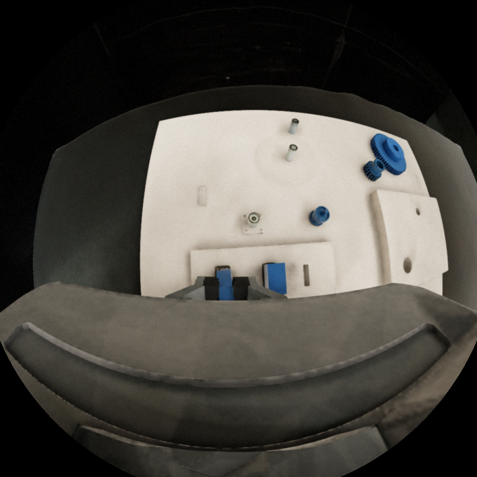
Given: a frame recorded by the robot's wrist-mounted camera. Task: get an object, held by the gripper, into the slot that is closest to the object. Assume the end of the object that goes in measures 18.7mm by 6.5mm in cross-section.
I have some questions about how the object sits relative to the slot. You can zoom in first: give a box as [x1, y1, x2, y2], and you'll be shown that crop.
[200, 230, 300, 330]
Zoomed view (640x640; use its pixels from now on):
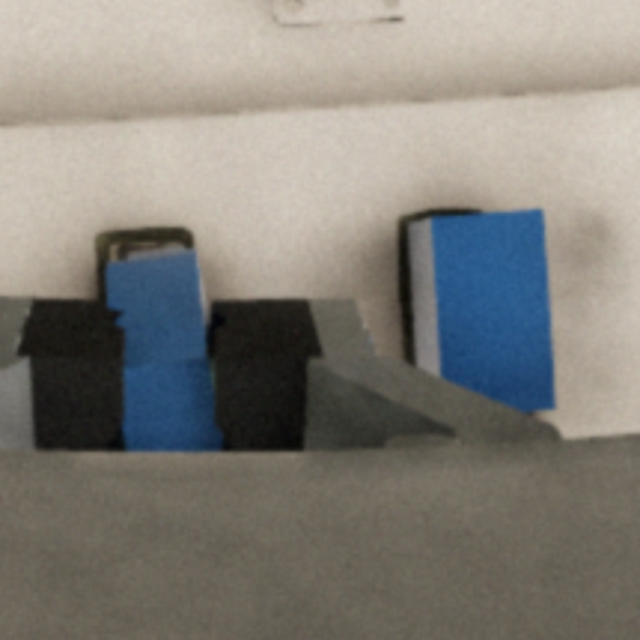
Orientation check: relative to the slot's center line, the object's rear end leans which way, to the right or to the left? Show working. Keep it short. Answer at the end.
Leading end at (169, 326)
20 mm back along its center line: (168, 388)
If it were straight, that would be at (154, 338)
The difference has a component of 13.7 px to the right
At about 10.33 px/mm, that's 13.7 / 10.33 = 1.3 mm
Its rear end leans asin(1.3 / 20) = 4° that way, so its leading end points to the left
Answer: Right
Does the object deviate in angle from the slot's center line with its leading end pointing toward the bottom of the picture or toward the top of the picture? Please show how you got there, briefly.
Leading end at (169, 326)
20 mm back along its center line: (168, 388)
If it were straight, that would be at (154, 338)
The difference has a component of 50.1 px toward the bottom of the picture
At about 10.26 px/mm, that's 50.1 / 10.26 = 4.9 mm
Its rear end leans asin(4.9 / 20) = 14° that way, so its leading end points toward the top of the picture
Answer: Up
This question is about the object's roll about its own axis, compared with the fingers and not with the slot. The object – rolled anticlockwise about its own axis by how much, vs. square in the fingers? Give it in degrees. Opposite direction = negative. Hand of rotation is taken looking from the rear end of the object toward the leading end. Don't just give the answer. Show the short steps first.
Across its leading end, its midline runs from (141, 331) to (198, 322)
Square in the fingers, that would run from (141, 326) to (198, 326)
So it's rolled about 10° anticlockwise
Answer: 10
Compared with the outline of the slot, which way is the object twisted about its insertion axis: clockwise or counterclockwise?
It's twisted counterclockwise.
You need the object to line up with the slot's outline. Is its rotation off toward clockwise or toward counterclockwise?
It's off toward counterclockwise.
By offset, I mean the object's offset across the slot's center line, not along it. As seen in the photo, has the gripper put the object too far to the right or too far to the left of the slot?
It has put it too far to the right.
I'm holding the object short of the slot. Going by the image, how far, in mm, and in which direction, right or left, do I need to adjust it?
2.8 mm, left
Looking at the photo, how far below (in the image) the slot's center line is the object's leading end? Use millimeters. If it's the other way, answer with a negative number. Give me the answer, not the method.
-0.6
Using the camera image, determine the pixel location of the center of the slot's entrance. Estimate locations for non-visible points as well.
(148, 329)
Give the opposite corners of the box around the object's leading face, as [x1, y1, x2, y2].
[127, 243, 211, 406]
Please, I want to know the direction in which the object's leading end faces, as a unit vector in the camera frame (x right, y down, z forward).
[-0.06, -0.07, 1.00]
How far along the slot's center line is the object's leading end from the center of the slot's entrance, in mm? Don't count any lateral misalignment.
Hard to tell when looking along the axis: roughly 0 to 15 mm. A look from the side would help.
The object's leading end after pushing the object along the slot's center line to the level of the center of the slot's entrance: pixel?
(172, 324)
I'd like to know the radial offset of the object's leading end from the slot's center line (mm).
2.9 mm
